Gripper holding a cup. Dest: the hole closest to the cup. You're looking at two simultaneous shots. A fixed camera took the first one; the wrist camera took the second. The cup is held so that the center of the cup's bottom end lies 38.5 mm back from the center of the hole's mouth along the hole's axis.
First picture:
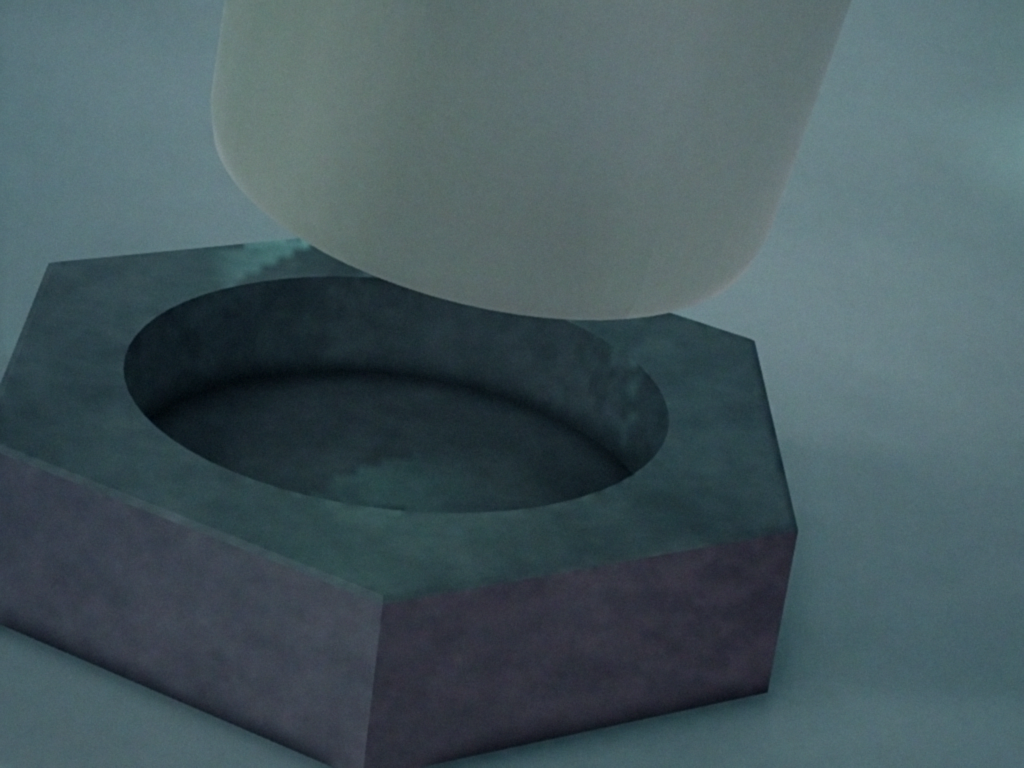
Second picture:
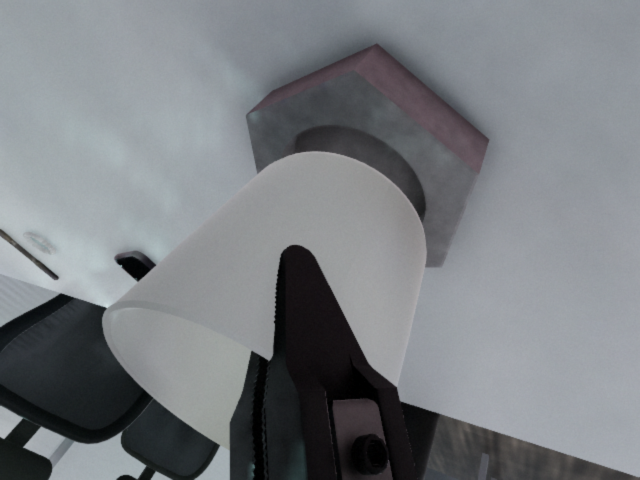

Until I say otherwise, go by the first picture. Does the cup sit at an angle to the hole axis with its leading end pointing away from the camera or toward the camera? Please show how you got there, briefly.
Leading end at [487, 179]
20 mm back along its center line: [520, 44]
If it were straight, that would be at [505, 36]
The difference has a component of 4.9 px toward the camera
At about 2.27 px/mm, that's 4.9 / 2.27 = 2.2 mm
Its back end leans asin(2.2 / 20) = 6° that way, so its leading end points away from the camera
Answer: away

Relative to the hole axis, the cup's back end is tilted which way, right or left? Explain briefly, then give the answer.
Leading end at [487, 179]
20 mm back along its center line: [520, 44]
If it were straight, that would be at [505, 36]
The difference has a component of 15.9 px right
At about 7.67 px/mm, that's 15.9 / 7.67 = 2.1 mm
Its back end leans asin(2.1 / 20) = 6° that way, so its leading end points left
Answer: right

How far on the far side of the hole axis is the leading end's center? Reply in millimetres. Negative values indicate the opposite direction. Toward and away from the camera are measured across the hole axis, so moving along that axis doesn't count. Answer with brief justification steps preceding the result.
The first picture: leading end at [487, 179], hole at [398, 384]
The second picture: leading end at [333, 233], hole at [347, 195]
Let g be the gap along the axis, d the offset away from the first picture's camera, and s the offset to the right in the first picture
s ≈ 8.8 mm
In the first picture it looks 28.6 mm out along the axis: 0.91 g + 0.42 d - 0.01 s = 28.6
In the second picture it looks 3.3 mm across the axis (right is positive): -0.66 d - 0.75 s = 3.3
Solving: g = 38.4 mm, d = -15.0 mm
Answer: -15.0

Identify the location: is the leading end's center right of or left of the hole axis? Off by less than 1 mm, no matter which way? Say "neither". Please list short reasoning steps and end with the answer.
Leading end at [487, 179], hole at [398, 384]
Gap along the axis ≈ 38.5 mm
Pushed straight in, it lands at [454, 436]
Its miss has a component of 62.0 px right
Scale that way ≈ 7.03 px/mm
Offset = 62.0 / 7.03 = 8.8 mm
Answer: right

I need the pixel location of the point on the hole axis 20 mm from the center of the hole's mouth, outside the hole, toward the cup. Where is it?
[413, 256]

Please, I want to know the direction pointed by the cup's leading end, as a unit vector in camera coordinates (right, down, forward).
[-0.22, 0.84, 0.50]

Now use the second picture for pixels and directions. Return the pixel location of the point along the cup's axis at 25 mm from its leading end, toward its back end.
[309, 275]

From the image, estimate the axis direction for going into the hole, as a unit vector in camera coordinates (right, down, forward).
[0.43, -0.70, 0.57]

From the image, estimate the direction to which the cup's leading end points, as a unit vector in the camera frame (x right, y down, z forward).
[0.39, -0.62, 0.69]

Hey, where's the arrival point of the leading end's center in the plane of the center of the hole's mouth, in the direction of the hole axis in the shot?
[366, 177]
